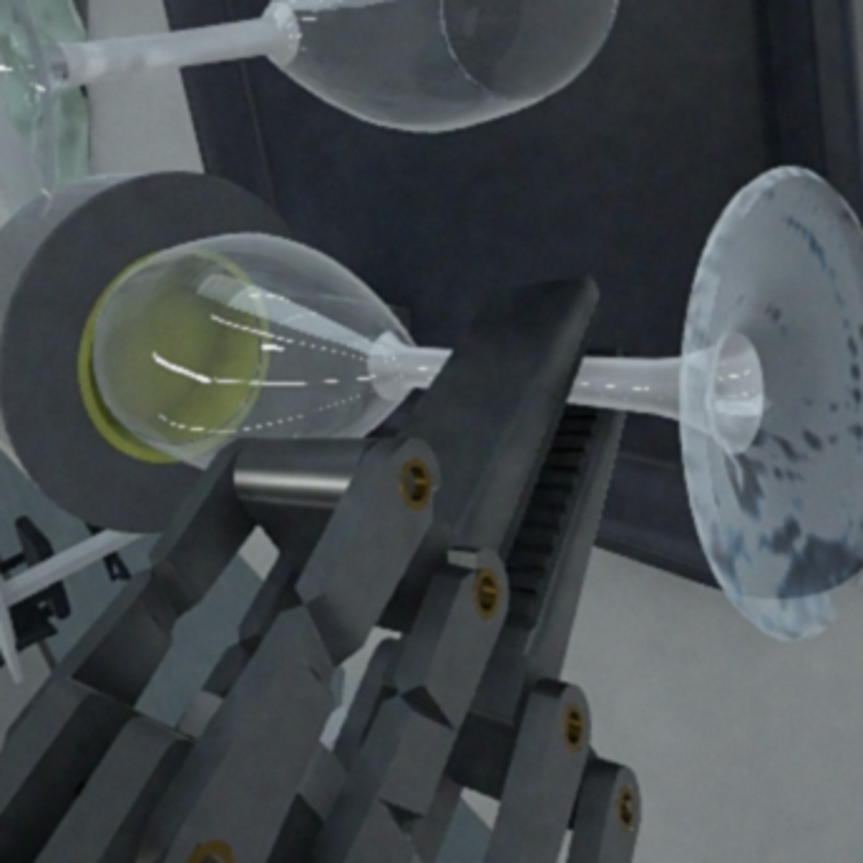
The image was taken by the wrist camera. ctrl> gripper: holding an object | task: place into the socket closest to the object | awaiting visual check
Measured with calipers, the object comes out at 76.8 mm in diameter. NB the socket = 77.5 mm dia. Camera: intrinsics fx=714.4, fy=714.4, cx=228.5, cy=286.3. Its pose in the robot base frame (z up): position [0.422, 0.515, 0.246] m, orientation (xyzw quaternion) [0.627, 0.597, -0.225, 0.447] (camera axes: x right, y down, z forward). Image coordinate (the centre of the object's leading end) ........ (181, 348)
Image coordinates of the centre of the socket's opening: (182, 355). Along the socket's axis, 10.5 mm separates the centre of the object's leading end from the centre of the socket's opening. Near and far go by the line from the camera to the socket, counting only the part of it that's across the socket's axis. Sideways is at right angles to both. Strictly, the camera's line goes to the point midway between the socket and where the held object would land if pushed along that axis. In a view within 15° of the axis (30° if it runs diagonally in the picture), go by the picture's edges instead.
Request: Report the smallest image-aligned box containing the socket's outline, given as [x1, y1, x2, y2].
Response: [89, 257, 262, 452]
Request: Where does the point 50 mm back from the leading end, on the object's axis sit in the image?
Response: (257, 354)
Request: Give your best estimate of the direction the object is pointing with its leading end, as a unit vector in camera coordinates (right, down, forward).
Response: [-0.53, 0.04, 0.85]
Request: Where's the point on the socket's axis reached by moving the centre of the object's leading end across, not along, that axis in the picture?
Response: (196, 361)
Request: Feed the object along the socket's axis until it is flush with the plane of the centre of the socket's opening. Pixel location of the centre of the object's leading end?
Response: (168, 343)
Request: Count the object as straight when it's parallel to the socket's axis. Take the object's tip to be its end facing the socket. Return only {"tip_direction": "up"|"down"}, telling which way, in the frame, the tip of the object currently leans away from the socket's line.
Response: {"tip_direction": "down"}
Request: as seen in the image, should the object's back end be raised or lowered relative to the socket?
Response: it should be lowered.
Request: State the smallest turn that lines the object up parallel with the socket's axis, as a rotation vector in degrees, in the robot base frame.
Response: [1, 0, -8]
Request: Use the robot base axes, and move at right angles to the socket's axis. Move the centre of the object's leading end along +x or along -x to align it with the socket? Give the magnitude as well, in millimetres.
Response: +x, 6.9 mm
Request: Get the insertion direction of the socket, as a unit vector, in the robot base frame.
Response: [0.00, -1.00, 0.00]
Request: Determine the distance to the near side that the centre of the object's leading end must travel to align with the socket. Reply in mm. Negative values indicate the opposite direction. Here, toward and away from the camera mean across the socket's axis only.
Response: -7.9
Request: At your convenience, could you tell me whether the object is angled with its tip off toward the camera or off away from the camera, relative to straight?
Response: Away
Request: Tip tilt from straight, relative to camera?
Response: 4° away from the camera.
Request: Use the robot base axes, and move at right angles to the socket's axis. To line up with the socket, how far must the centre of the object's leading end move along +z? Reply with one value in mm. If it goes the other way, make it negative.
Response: -4.7
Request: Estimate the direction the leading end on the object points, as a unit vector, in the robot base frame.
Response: [0.15, -0.99, 0.02]
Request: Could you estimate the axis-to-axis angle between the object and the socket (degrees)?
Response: 9°
